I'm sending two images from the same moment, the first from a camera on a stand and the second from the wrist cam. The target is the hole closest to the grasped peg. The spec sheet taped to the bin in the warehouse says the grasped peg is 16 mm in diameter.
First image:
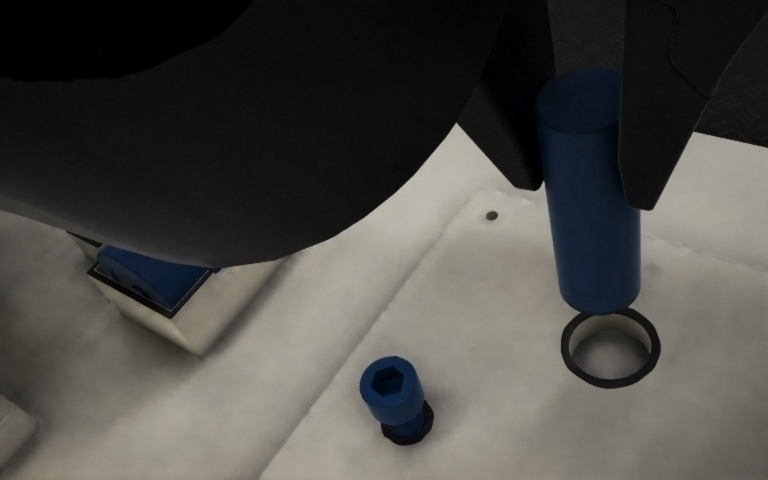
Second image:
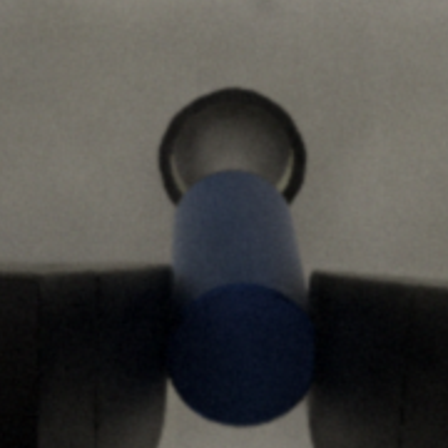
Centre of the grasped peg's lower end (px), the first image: x=599, y=284
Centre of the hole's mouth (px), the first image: x=609, y=344
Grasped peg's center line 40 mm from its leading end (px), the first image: x=588, y=138
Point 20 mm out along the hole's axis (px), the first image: x=604, y=292
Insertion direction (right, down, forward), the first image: [0.26, 0.64, 0.72]
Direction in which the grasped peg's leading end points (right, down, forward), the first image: [0.25, 0.64, 0.73]
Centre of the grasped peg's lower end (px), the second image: x=232, y=226
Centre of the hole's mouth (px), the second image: x=232, y=161
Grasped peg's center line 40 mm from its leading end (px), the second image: x=240, y=329
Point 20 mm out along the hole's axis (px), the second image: x=233, y=196
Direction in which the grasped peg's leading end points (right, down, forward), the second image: [-0.02, -0.27, 0.96]
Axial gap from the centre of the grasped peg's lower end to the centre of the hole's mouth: 26.2 mm
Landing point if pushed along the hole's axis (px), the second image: x=230, y=177
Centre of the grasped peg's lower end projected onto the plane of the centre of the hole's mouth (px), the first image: x=605, y=353

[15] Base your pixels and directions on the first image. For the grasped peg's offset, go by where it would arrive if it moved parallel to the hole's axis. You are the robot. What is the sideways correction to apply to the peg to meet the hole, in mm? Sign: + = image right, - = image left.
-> +1.0 mm

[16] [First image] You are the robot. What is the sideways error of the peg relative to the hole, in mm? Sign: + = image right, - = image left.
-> -1.0 mm

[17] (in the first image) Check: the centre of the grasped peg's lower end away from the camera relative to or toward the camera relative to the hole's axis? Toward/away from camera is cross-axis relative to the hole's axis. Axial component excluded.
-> Toward

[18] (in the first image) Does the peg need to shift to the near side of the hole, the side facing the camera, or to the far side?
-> far

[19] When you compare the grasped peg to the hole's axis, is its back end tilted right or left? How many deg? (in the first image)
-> Right, 0.6°

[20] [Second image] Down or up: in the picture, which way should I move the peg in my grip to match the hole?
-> up
